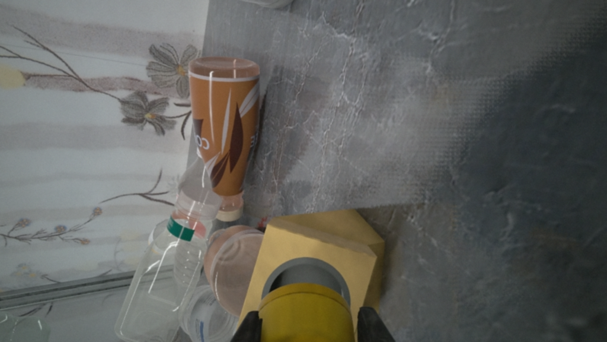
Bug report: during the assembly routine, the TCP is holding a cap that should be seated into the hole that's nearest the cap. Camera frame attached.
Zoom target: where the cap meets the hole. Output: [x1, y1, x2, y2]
[230, 152, 420, 342]
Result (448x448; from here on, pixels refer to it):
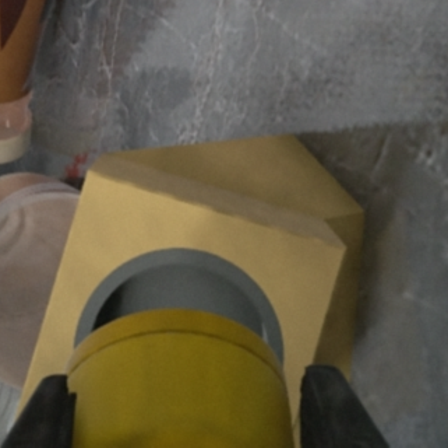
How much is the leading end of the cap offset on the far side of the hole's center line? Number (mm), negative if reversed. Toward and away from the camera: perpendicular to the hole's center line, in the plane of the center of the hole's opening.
-9.7
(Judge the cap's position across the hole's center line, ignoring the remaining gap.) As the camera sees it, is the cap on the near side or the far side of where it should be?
the near side
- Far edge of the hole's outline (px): (175, 444)
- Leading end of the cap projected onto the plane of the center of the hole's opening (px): (176, 300)
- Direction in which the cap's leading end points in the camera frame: [0.00, -0.43, 0.90]
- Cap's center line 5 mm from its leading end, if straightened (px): (173, 408)
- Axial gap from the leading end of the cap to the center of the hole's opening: 36.7 mm
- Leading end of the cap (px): (173, 390)
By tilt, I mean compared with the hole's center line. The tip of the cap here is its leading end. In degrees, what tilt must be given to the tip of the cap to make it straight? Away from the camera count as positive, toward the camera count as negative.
+26°
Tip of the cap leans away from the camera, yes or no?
No
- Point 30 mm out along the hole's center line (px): (176, 438)
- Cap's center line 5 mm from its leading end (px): (173, 423)
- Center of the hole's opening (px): (178, 353)
